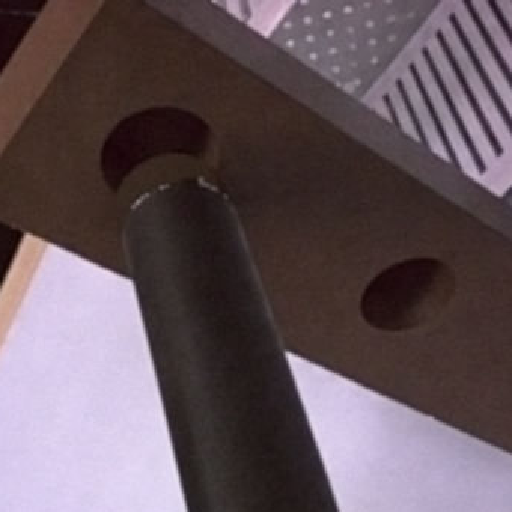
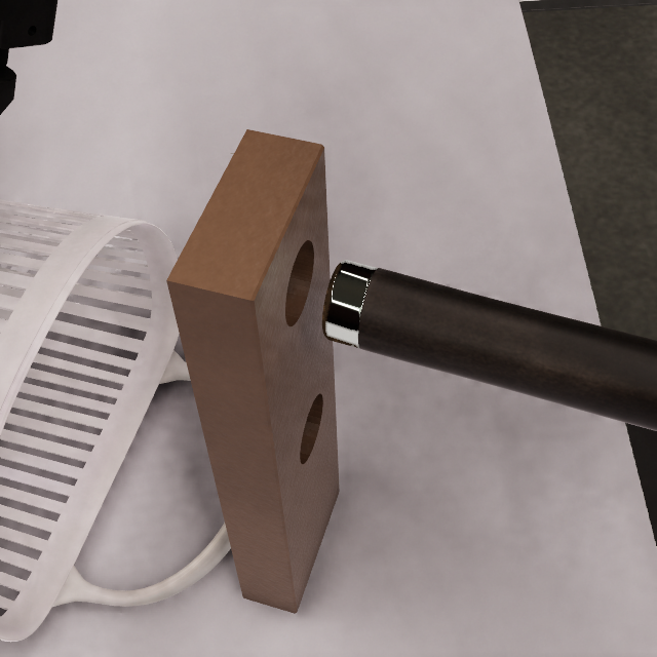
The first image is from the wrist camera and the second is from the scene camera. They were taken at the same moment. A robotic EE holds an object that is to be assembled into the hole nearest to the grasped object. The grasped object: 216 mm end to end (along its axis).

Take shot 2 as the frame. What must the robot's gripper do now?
Move the object 1.7 mm toward the top of the picture. Then guide it straight in.
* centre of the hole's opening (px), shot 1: (160,159)
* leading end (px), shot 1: (170,196)
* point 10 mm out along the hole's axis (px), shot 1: (169,195)
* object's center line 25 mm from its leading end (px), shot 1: (196,299)
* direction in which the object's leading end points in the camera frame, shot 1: [-0.19, -0.79, 0.58]
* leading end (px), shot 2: (332,298)
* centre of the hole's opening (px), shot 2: (300,283)
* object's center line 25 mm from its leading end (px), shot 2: (438,324)
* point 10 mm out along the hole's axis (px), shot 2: (341,293)
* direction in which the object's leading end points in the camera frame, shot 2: [-0.95, -0.24, 0.20]
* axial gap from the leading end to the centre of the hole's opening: 8.0 mm
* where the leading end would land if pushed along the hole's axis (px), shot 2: (298,290)
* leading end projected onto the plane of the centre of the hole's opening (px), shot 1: (162,167)
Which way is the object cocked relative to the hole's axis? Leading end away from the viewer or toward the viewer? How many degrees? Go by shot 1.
toward, 1°
